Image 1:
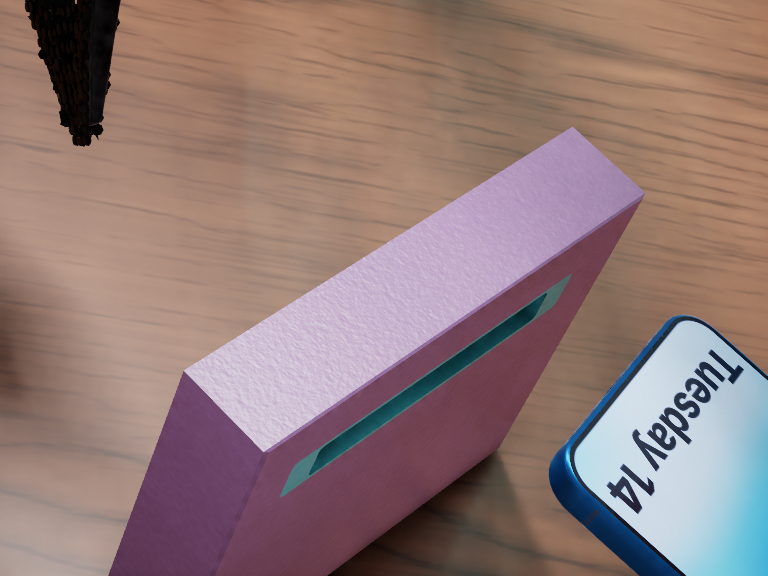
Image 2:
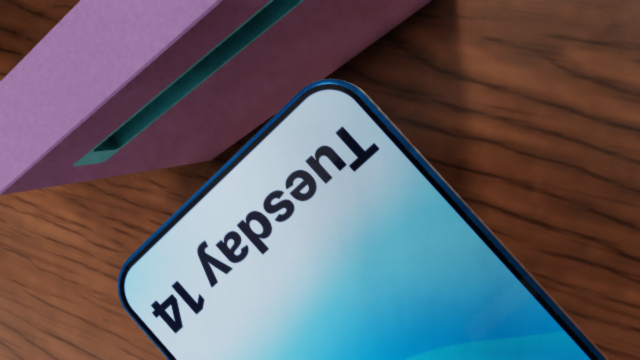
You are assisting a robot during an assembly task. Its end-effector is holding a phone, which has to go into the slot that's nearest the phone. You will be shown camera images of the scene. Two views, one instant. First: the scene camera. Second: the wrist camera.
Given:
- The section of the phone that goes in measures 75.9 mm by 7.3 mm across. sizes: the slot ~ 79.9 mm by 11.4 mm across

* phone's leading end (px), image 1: (612, 385)
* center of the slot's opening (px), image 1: (433, 380)
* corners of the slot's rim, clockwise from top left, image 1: (320, 448), (549, 290), (533, 318), (307, 477)
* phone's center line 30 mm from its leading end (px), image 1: (715, 477)
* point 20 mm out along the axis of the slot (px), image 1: (493, 439)
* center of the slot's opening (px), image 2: (191, 79)
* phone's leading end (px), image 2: (214, 175)
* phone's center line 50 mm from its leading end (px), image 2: (361, 341)
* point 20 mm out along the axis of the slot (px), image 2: (224, 139)
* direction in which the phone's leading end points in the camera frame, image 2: [-0.67, -0.74, 0.04]
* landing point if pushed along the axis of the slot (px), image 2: (145, 50)
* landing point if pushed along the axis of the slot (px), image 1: (503, 281)
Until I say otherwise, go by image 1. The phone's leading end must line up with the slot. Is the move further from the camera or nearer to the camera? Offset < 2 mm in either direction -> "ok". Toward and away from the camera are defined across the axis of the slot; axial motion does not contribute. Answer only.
further
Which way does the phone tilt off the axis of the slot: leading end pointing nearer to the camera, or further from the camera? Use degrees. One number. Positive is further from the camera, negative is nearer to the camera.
-12
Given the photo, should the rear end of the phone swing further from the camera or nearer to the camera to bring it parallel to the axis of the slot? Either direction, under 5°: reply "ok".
nearer
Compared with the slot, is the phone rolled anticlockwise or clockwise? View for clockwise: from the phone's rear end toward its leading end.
clockwise
